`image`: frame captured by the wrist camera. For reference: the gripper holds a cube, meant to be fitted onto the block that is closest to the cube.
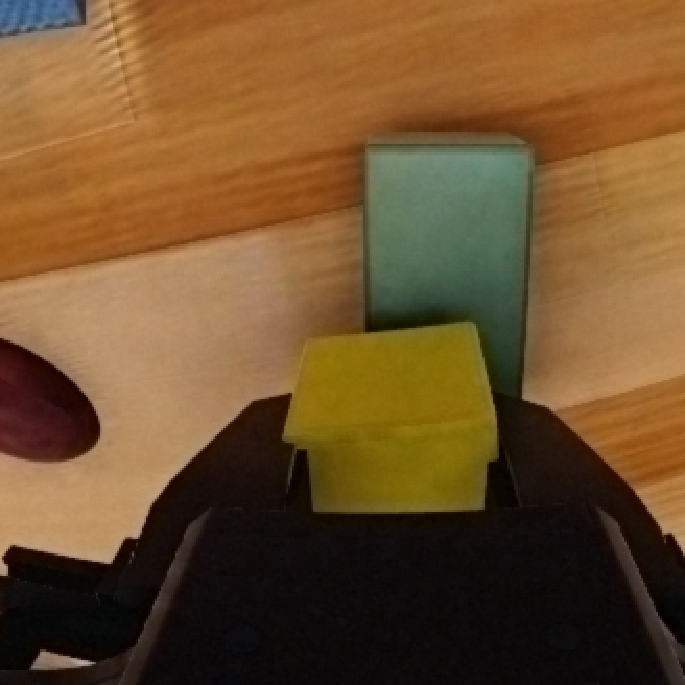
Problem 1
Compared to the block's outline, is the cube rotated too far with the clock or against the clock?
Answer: against

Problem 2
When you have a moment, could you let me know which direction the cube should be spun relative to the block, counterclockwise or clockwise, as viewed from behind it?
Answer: Clockwise

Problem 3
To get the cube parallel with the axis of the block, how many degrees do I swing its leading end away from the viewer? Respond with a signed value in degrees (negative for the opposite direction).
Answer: +8

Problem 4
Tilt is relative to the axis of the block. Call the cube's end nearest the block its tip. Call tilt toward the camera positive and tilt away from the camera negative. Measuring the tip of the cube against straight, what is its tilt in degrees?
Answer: +8°

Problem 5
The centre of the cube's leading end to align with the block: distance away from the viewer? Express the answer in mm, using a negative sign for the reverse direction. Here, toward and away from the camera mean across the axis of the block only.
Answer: -14

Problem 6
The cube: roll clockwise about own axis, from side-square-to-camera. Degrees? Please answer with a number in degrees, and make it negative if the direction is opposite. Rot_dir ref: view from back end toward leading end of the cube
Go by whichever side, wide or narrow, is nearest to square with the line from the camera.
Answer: -7

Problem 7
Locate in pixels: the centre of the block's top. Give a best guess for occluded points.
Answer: [447, 315]

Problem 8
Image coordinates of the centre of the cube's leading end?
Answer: [399, 398]

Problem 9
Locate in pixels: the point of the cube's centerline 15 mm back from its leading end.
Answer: [400, 450]

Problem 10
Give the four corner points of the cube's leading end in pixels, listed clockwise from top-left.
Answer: [304, 335], [474, 316], [485, 451], [333, 467]

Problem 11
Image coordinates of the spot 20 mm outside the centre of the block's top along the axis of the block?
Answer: [455, 360]

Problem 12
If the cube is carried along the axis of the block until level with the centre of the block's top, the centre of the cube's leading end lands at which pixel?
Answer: [399, 388]

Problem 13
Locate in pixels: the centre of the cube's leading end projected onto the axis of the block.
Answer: [448, 323]
